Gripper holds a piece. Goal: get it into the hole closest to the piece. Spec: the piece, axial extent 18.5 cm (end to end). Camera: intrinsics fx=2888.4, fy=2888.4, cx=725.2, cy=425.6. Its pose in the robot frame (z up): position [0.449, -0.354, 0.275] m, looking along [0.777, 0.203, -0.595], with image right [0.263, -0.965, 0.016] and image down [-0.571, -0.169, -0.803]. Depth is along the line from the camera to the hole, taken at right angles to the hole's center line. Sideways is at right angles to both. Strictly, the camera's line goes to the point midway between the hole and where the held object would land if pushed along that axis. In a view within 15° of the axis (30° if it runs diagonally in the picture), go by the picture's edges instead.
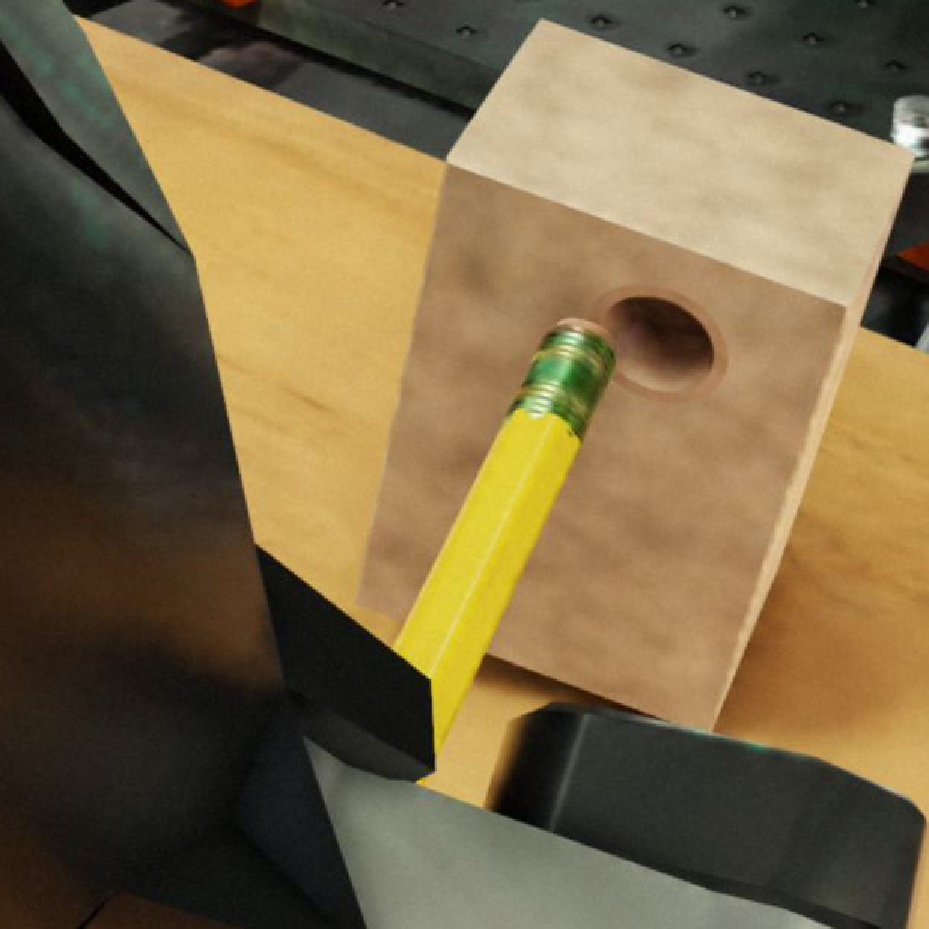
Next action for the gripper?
Tilt the piece's back end 2.2° left and 4.2° toward the camera, pivoting on its leading end. Move the piece 7 mm right and 6 mm away from the camera. Then guide it straight in.

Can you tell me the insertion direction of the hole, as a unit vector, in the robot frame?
[1.00, 0.00, 0.00]

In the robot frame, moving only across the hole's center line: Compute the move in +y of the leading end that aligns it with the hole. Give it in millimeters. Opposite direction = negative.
-5

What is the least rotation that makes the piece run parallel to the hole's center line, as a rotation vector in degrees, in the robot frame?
[0, 5, 0]

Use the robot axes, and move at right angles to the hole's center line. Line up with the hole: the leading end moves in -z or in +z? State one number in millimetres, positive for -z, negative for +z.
+8
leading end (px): [590, 333]
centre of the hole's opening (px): [656, 344]
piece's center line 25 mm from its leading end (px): [521, 478]
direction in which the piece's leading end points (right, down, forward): [0.26, -0.64, 0.73]
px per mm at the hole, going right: 8.6
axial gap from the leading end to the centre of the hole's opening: 11 mm
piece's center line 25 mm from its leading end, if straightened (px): [518, 462]
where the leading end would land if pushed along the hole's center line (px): [618, 281]
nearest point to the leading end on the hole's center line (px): [629, 397]
